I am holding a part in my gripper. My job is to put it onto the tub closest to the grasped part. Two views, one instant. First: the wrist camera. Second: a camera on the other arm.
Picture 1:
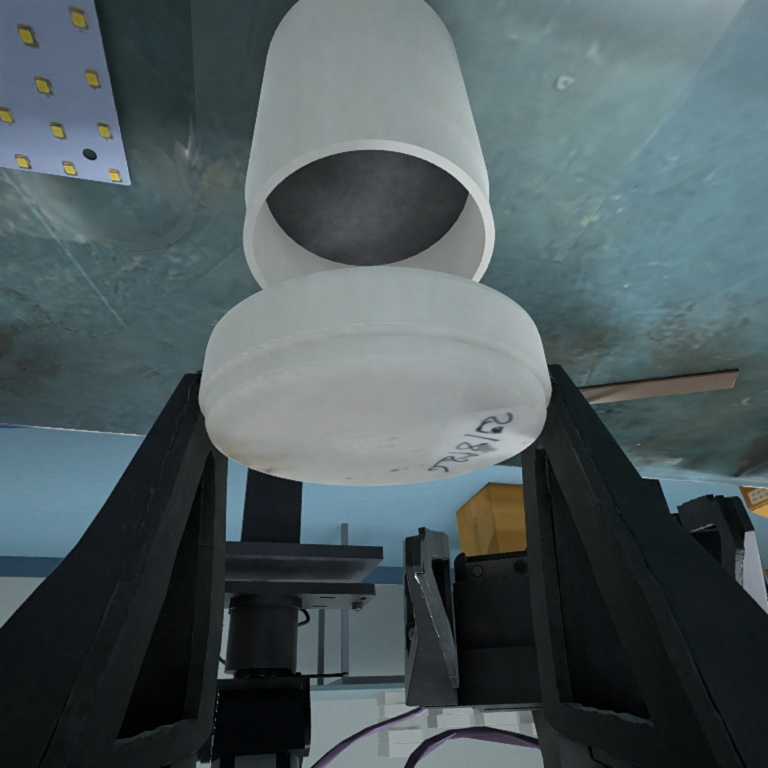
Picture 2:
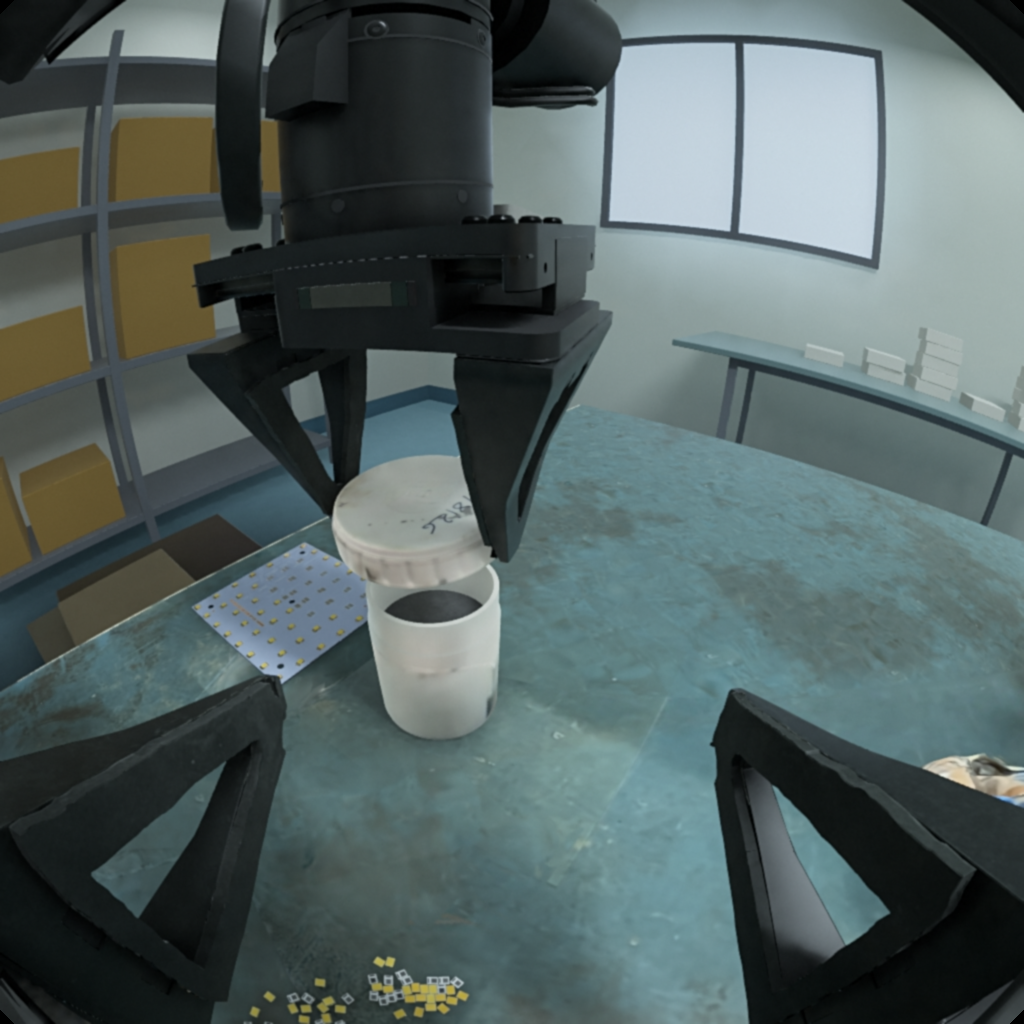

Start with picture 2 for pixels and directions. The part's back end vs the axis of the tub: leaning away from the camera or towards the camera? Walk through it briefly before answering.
If it were straight, the part would be seen about 60° from end-on
It's seen about 54° from end-on
Its back end leans 60 - 54 = 6° towards the camera, so its leading end points away from the camera
Answer: towards
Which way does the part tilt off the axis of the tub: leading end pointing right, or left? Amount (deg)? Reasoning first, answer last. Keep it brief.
Leading end at (423, 531)
10 mm back along its center line: (420, 508)
If it were straight, that would be at (421, 506)
The difference has a component of 1.9 px left
At about 2.84 px/mm, that's 1.9 / 2.84 = 0.7 mm
Its back end leans asin(0.7 / 10) = 4° that way, so its leading end points right
Answer: right, 4°
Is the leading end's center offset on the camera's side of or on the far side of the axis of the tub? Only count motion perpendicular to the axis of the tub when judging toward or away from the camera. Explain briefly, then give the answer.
Picture 2: leading end at (423, 531), tub at (432, 583)
Picture 1: leading end at (375, 366), tub at (370, 254)
Let g be the gap along the axis, d the offset away from picture 2's camera, and s the offset to the right in picture 2
s ≈ -2.1 mm
In picture 2 it looks 18.8 mm out along the axis: 0.81 g + 0.59 d = 18.8
In picture 1 it looks 21.2 mm out along the axis: 0.68 g - 0.64 d - 0.35 s = 21.2
Solving: g = 26.2 mm, d = -4.1 mm
Answer: camera's side
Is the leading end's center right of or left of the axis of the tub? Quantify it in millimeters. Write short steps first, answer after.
Leading end at (423, 531), tub at (432, 583)
Gap along the axis ≈ 26.2 mm
Pushed straight on, it lands at (427, 589)
Its miss has a component of 5.4 px left
Scale that way ≈ 2.54 px/mm
Offset = 5.4 / 2.54 = 2.1 mm
Answer: left, 2.1 mm
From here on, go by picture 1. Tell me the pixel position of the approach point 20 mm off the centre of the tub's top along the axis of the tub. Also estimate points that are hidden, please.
(373, 327)
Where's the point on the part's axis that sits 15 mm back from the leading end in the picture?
(377, 439)
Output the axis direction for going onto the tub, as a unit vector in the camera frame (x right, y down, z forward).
[-0.04, -0.84, 0.55]
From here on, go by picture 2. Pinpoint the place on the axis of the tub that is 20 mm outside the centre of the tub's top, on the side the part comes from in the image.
(429, 539)
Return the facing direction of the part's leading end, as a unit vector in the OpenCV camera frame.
[0.01, 0.83, 0.56]
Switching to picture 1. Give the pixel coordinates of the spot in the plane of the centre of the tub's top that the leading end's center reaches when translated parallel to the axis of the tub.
(371, 270)
